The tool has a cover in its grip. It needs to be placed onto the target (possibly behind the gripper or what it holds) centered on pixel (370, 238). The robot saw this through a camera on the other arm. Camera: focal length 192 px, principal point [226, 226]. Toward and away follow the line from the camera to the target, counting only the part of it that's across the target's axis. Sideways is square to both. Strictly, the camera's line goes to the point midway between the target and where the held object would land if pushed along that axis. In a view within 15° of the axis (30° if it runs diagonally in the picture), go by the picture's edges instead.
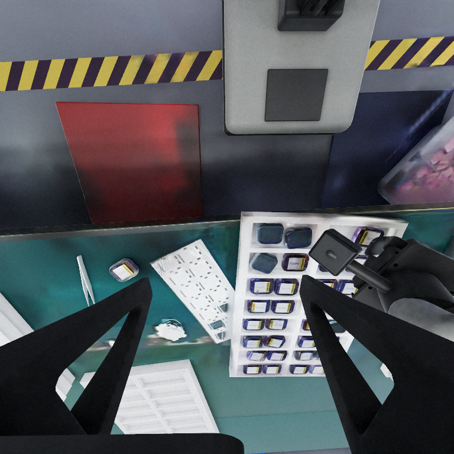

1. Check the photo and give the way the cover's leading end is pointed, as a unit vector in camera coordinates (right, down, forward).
[-0.14, -0.57, 0.81]
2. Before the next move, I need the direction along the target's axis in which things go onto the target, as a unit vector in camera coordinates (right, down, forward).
[-0.03, -0.42, 0.91]
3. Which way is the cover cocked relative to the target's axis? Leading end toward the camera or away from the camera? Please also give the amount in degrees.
11.4° toward
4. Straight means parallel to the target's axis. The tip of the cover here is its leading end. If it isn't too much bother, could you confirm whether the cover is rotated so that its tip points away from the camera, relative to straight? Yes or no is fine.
No
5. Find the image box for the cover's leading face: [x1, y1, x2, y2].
[361, 235, 399, 255]
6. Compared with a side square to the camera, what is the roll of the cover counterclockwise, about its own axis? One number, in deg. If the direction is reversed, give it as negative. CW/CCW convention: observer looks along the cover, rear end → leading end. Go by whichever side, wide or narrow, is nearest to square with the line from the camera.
33.1
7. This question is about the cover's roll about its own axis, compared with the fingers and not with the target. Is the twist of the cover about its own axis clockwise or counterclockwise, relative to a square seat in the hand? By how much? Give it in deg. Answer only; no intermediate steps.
15.9° counterclockwise
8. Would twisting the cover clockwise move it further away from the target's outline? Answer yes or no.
No
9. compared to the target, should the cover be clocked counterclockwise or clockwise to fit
clockwise
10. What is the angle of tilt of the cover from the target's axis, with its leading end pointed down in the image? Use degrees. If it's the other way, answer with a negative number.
-5.3
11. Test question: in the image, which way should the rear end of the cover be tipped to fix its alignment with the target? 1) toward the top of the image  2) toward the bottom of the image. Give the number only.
1
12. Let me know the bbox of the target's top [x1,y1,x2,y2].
[358, 230, 381, 246]
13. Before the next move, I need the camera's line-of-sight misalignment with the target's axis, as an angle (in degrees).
46.4
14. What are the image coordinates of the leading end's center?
[380, 245]
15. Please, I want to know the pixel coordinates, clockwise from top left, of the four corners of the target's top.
[365, 230], [381, 232], [374, 246], [358, 244]
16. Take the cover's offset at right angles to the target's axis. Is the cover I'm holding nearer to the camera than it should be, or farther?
It's nearer than it should be.
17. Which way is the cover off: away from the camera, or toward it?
toward
